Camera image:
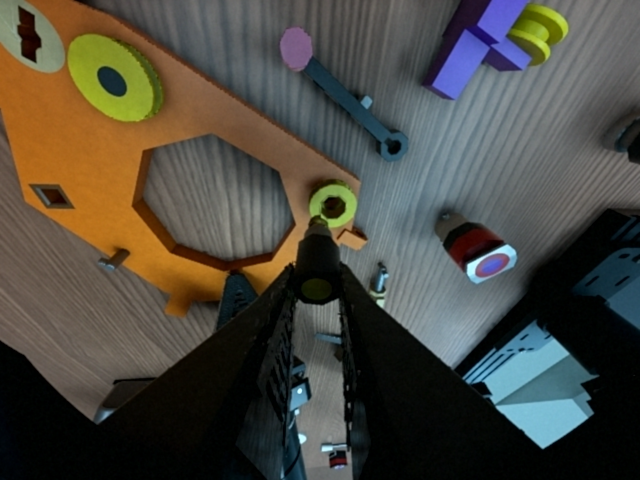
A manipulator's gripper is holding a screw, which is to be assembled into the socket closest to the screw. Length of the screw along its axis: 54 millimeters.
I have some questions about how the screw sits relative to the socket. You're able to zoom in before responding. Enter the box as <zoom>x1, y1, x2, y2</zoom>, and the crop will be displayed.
<zoom>250, 150, 370, 270</zoom>
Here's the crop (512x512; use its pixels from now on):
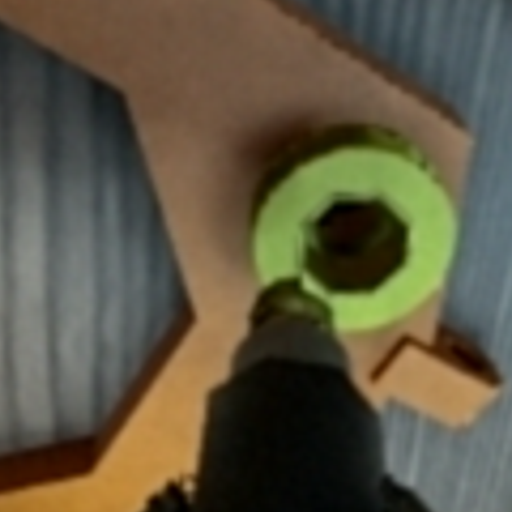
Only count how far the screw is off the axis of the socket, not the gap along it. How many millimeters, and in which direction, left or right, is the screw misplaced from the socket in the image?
11.5 mm, left
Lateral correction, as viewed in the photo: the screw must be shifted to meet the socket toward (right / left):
Right
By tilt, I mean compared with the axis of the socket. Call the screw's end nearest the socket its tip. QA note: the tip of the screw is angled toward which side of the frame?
Right
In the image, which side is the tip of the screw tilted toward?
Right
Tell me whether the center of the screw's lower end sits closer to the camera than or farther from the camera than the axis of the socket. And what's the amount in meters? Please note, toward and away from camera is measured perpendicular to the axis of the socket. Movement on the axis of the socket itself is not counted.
closer, 0.0060 m
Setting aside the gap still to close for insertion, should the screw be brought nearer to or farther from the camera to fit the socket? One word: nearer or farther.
farther
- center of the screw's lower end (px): (292, 308)
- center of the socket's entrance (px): (354, 247)
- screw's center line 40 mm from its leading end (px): (287, 499)
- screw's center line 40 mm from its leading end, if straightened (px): (324, 502)
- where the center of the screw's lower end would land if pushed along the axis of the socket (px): (279, 232)
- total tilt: 6°
